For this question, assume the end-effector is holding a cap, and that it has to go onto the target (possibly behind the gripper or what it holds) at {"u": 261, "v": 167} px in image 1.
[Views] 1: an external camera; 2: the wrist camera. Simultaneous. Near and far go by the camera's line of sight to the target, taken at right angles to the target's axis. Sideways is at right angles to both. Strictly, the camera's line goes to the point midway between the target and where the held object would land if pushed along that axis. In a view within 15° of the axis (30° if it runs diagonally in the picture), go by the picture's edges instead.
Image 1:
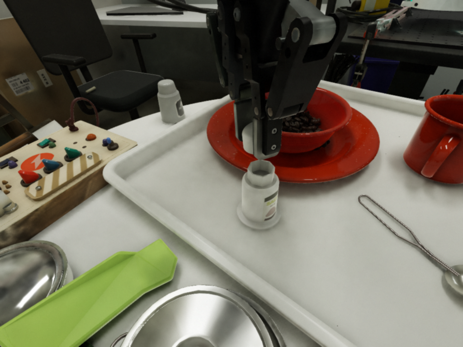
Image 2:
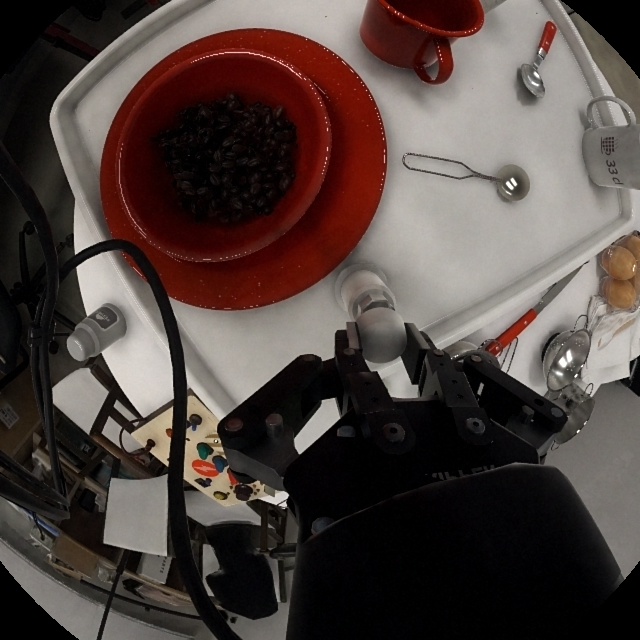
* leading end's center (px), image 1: (260, 143)
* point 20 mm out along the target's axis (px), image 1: (262, 151)
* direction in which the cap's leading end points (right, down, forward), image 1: [0.22, 0.73, 0.65]
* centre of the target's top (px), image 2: (377, 316)
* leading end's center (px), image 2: (379, 330)
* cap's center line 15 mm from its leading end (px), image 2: (382, 344)
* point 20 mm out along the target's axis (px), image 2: (384, 328)
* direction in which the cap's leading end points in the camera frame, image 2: [0.04, -0.53, 0.85]
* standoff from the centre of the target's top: 24.8 mm
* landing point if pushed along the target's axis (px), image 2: (370, 315)
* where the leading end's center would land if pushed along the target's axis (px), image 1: (259, 164)

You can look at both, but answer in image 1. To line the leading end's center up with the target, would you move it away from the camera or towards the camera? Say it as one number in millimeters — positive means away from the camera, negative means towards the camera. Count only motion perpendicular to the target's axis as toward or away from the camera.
-4.7

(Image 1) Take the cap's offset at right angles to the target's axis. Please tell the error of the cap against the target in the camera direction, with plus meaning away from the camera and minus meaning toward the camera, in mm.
+4.7 mm

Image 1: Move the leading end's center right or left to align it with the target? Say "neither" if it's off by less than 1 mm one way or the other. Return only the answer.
right

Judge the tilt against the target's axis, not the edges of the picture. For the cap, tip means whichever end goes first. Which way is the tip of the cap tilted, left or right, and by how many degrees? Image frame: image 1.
Right, 10 degrees

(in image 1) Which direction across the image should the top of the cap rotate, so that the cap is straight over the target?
Right
